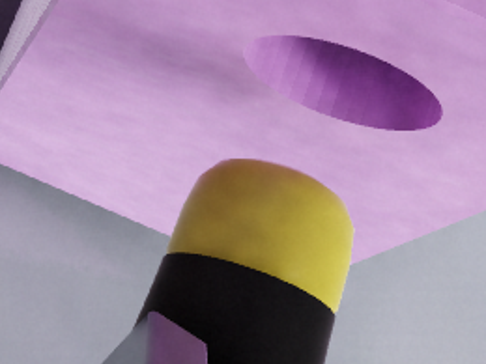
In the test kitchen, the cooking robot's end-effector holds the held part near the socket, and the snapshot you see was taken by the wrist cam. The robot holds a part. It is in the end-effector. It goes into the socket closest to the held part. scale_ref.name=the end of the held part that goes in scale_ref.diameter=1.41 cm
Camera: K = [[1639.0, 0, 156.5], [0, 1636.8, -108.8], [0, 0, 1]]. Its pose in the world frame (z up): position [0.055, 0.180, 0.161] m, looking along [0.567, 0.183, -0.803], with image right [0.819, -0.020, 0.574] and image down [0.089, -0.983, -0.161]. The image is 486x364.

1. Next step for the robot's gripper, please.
Shift the part 1.9 mm right and 7.3 mm towards the camera. Then slide it straight in.
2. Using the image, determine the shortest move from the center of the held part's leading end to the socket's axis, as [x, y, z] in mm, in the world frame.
[-2.6, 1.3, 7.0]
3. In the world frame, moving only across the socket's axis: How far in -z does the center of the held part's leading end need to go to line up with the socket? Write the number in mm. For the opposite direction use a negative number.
-7.0
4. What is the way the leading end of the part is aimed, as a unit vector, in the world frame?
[0.43, 0.90, -0.01]
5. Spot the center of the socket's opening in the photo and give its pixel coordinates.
[341, 84]
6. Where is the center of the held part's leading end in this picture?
[284, 175]
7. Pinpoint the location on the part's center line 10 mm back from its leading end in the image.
[245, 298]
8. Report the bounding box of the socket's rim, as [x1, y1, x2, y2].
[244, 35, 442, 130]
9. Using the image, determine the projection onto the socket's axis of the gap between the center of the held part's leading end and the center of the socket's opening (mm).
5.9 mm
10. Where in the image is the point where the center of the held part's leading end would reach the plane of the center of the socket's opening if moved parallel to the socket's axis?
[307, 107]
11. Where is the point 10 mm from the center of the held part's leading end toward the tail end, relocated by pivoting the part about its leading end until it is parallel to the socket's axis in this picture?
[243, 297]
